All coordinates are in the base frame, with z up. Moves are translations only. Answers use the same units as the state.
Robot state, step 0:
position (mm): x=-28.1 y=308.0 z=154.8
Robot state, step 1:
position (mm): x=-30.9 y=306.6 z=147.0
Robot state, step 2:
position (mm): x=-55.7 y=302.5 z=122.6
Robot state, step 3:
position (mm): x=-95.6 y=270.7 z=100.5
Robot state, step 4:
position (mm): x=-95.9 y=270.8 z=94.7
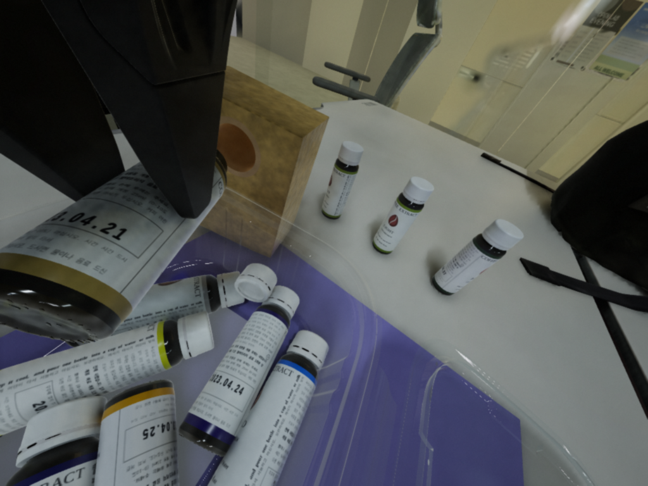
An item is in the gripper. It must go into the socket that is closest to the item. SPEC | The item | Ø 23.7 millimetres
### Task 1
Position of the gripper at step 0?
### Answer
x=-28.1 y=308.0 z=154.8
